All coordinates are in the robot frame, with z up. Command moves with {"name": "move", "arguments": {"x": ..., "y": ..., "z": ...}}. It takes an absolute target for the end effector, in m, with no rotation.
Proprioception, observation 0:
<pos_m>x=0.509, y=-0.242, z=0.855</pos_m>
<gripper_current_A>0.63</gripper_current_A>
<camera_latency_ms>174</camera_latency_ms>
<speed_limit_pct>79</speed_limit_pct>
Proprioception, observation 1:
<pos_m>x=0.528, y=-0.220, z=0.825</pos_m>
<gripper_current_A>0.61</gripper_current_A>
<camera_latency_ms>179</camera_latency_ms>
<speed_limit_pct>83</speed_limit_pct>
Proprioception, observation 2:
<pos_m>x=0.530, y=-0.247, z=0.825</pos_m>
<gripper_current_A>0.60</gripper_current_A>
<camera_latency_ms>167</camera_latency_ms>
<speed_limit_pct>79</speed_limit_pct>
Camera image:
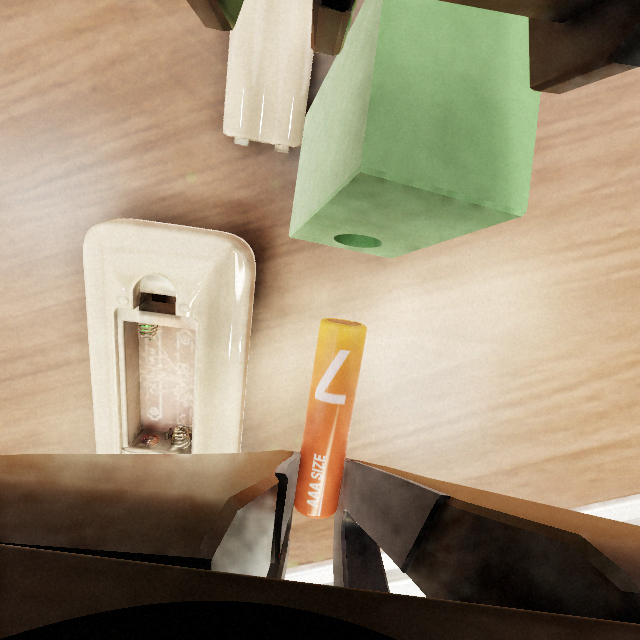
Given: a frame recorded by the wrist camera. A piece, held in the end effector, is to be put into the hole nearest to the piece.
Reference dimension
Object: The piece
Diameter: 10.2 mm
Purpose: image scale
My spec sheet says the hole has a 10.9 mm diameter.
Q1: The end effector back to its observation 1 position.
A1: {"name": "move", "arguments": {"x": 0.528, "y": -0.220, "z": 0.825}}
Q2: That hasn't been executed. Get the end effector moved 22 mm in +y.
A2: {"name": "move", "arguments": {"x": 0.530, "y": -0.225, "z": 0.825}}
